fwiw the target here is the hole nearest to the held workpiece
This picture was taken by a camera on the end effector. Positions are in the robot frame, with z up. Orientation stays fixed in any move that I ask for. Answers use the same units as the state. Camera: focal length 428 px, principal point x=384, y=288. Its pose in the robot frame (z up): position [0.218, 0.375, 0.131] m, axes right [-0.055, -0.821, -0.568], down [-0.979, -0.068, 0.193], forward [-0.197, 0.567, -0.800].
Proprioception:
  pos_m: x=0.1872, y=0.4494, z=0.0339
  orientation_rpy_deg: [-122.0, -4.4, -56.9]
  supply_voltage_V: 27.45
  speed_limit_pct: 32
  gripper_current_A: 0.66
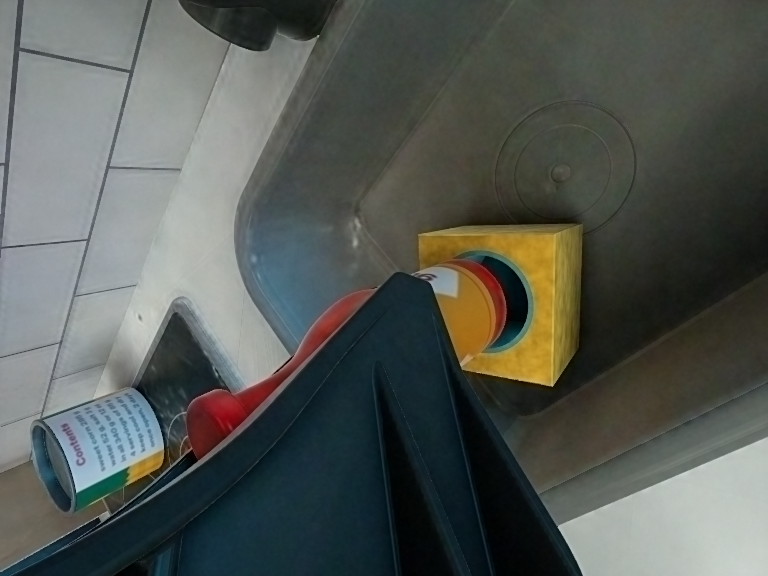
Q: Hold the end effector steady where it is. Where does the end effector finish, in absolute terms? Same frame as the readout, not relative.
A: x=0.1872, y=0.4494, z=0.0339
